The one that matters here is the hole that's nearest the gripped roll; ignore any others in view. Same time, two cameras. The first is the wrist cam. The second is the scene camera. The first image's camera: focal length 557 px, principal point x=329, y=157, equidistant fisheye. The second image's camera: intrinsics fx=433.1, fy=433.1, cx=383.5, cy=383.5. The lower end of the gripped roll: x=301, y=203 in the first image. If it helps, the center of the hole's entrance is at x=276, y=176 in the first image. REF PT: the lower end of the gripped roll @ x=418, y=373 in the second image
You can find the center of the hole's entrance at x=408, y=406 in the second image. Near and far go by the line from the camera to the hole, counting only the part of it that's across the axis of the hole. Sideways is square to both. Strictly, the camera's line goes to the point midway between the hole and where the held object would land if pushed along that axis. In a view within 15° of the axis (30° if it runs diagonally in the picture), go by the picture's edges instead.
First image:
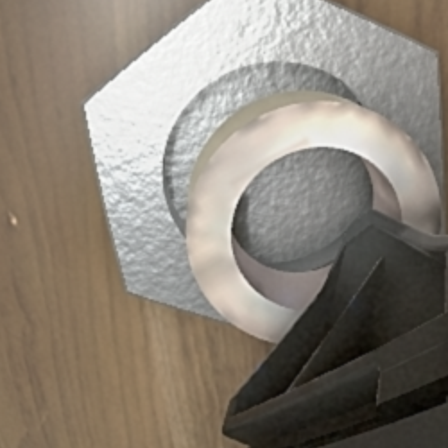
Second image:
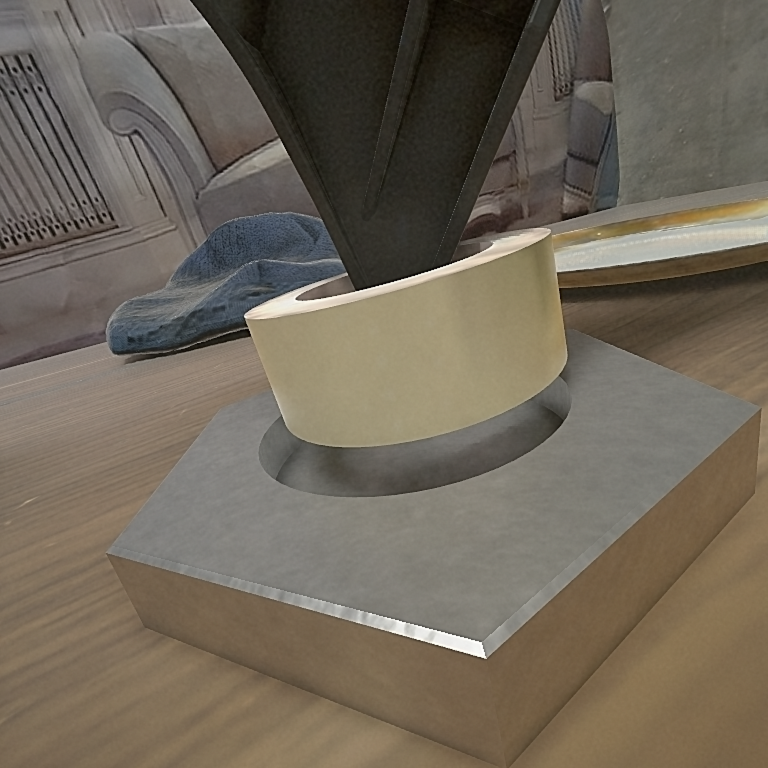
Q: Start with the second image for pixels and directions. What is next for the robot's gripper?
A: Swing the gripped roll's rear end 3° to the right, pivoting on its leading end. Shift the gripped roll 4.0 mm to the left and 9.8 mm nearer to the camera. Then guide it straight in.
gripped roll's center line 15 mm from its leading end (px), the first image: x=310, y=219
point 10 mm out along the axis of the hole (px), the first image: x=281, y=186
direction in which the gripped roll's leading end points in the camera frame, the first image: [-0.22, -0.22, 0.95]
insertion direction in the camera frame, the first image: [-0.21, -0.27, 0.94]
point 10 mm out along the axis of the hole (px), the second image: x=399, y=366
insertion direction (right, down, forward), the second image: [0.21, 0.92, 0.32]
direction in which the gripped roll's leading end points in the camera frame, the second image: [0.26, 0.91, 0.33]
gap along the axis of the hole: 4.1 mm
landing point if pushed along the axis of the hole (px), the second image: x=421, y=388
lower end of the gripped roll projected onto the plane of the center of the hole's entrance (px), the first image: x=299, y=199
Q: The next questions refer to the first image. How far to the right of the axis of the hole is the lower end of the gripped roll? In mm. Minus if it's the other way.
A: 3.5
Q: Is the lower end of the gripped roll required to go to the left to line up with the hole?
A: yes
